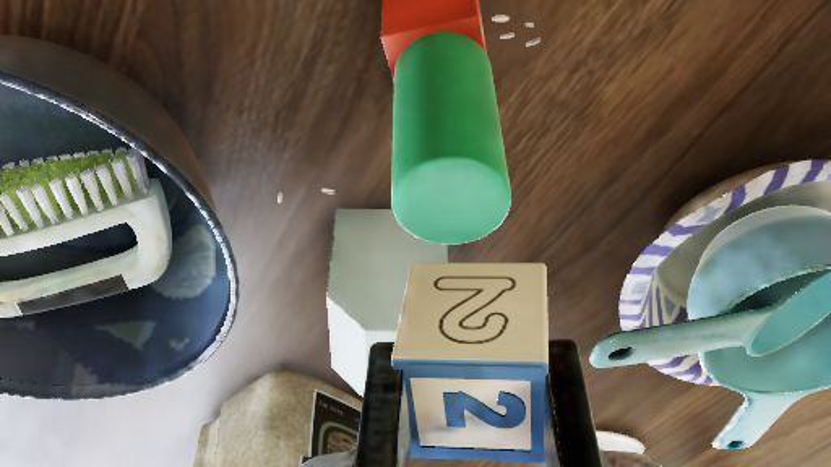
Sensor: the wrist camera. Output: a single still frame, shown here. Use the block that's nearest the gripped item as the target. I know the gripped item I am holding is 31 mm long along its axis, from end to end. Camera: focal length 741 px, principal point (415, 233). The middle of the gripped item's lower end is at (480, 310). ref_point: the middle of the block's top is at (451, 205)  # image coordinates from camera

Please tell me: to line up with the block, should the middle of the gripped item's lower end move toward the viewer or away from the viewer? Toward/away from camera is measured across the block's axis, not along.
toward
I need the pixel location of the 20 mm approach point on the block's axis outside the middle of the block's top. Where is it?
(455, 265)
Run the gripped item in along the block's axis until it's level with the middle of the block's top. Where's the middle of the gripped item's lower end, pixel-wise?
(474, 251)
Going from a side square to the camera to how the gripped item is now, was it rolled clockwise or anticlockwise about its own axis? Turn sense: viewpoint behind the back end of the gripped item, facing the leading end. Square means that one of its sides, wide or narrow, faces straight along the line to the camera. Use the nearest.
anticlockwise
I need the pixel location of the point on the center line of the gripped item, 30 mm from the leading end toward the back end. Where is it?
(472, 411)
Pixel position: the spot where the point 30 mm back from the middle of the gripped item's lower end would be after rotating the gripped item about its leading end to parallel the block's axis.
(490, 422)
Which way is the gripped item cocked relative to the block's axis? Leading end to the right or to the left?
right
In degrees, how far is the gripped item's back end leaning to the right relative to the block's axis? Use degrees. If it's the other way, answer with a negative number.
-7
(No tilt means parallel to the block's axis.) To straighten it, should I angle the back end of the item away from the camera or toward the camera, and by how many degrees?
Away from the camera, 7 degrees
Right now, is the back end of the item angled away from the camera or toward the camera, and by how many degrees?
Toward the camera, 7 degrees
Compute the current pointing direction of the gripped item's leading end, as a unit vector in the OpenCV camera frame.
[0.12, -0.61, 0.78]
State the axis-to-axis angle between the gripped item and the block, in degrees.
10°
